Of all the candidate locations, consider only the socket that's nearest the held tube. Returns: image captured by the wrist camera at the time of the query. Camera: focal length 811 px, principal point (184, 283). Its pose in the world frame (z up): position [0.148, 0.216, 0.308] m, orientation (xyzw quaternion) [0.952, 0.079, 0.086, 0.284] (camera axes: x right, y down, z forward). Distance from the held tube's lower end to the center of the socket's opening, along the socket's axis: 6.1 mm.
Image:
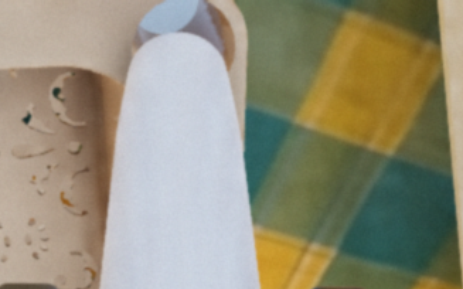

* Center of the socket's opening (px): (184, 50)
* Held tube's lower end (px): (177, 78)
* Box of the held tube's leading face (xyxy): [127, 30, 227, 121]
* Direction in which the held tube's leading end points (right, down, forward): [-0.01, -0.67, 0.74]
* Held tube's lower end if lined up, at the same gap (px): (188, 63)
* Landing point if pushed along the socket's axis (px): (173, 64)
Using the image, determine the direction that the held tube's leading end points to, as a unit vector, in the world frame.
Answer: [0.08, 0.16, -0.98]
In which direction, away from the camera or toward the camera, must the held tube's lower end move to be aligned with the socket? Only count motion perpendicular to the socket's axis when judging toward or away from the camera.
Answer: Toward
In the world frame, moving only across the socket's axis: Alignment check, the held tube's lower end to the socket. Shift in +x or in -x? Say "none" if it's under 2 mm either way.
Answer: none
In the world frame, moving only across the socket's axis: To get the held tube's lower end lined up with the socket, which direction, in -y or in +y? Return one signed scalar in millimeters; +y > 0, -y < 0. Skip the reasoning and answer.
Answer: 3
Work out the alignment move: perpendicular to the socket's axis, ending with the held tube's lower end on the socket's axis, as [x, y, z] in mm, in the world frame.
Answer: [1.2, 2.6, 0.0]
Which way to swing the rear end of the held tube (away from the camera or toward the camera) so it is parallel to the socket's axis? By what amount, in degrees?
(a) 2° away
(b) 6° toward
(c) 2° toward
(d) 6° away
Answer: b
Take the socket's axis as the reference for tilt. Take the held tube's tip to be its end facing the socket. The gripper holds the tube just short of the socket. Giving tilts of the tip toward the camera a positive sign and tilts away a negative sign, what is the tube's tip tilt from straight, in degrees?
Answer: +6°
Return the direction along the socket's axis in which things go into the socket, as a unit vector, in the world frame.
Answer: [0.00, 0.00, -1.00]
